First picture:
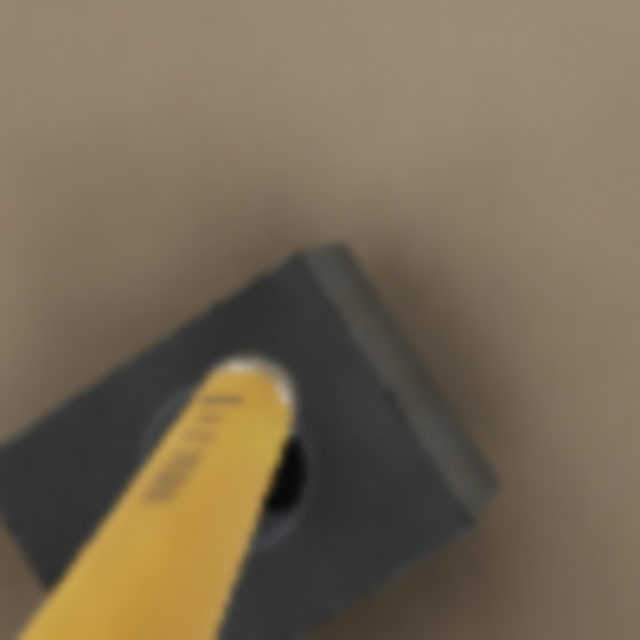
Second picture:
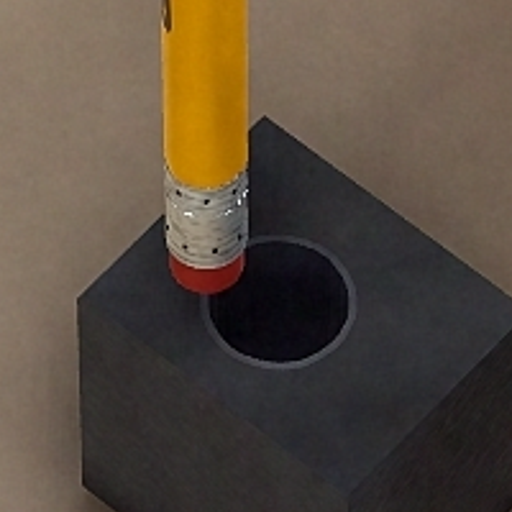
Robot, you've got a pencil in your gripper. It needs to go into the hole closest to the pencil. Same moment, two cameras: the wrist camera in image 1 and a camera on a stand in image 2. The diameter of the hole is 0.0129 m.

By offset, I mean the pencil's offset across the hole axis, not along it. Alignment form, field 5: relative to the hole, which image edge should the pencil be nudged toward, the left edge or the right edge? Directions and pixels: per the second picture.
Right edge

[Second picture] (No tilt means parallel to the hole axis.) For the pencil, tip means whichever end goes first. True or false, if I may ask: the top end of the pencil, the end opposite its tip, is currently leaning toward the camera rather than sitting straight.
False

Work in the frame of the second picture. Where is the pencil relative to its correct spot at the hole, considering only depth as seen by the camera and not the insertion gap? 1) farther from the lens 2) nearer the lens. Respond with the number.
1

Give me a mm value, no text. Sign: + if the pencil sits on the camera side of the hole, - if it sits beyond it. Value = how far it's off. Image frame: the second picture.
-0.8

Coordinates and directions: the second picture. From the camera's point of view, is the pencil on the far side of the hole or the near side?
The far side
